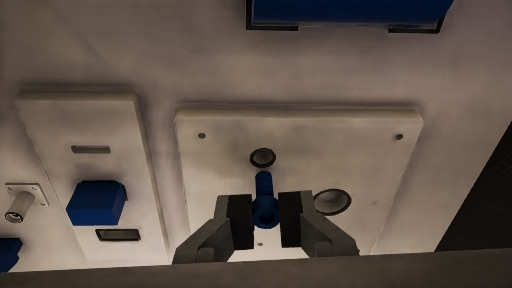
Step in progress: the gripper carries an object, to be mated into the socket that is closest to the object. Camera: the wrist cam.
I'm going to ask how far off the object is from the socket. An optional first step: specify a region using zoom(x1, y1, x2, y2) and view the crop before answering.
zoom(200, 130, 320, 250)
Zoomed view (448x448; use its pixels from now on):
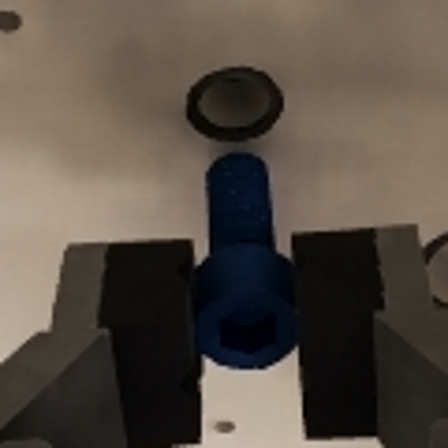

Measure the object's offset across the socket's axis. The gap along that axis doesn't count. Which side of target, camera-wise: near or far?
Far.

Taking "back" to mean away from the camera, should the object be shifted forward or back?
forward

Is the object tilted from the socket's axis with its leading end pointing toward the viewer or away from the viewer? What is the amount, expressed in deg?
6° away

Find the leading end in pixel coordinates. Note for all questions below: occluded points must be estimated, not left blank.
[237, 175]

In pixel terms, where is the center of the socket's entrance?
[234, 105]

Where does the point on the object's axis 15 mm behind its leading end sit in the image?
[242, 253]

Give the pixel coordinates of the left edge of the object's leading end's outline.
[206, 178]

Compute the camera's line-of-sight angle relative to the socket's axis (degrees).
42

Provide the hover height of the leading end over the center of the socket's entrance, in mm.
2.8

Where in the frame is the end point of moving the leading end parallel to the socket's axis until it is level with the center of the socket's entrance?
[236, 160]

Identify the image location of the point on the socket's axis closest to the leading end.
[235, 120]
